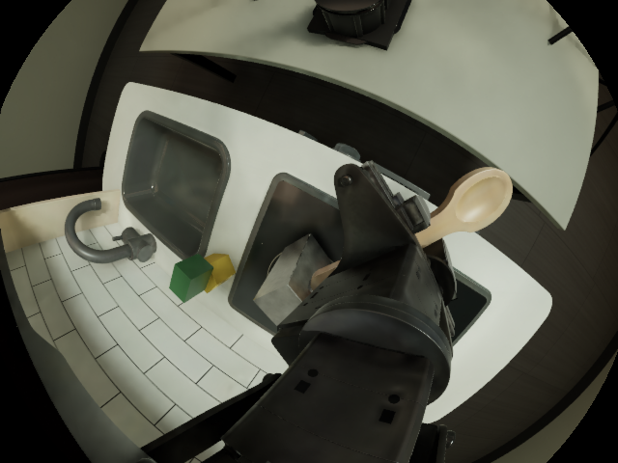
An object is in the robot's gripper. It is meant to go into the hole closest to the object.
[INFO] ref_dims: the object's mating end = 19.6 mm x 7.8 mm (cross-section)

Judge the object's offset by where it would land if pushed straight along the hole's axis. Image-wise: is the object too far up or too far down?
Too far up
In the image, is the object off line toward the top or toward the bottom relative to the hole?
Toward the top
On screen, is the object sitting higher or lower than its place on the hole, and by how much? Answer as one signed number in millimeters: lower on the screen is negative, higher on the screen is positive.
+5.2 mm
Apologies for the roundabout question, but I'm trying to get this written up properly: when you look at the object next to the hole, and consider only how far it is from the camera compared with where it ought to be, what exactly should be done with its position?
Move it farther from the camera
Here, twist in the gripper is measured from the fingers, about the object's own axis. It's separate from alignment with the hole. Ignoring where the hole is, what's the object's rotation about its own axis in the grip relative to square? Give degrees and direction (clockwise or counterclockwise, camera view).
14° counterclockwise
